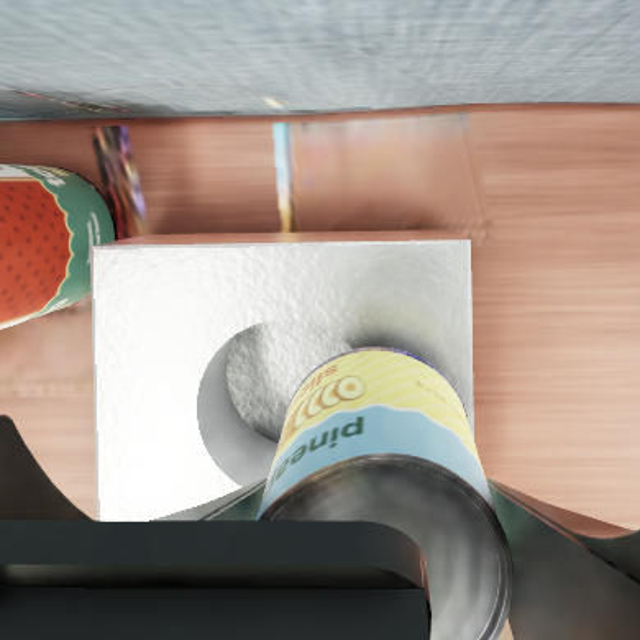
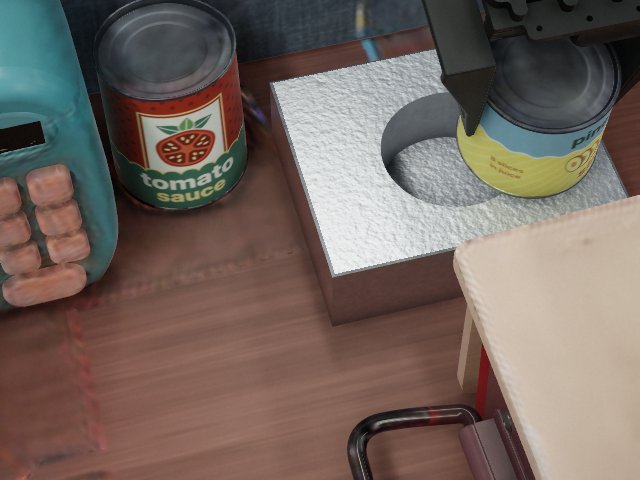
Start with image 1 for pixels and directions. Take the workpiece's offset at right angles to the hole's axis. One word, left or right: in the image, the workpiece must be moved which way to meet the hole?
left
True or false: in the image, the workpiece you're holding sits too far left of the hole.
False
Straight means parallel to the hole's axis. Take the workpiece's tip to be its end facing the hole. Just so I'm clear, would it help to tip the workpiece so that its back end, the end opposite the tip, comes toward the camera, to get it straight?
Yes
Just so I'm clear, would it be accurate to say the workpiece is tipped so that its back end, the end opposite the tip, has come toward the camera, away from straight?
No
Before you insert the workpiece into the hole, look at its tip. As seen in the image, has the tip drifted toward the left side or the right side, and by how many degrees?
The left side, 2 degrees
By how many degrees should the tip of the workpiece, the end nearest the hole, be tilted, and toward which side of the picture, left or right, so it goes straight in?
2° to the right
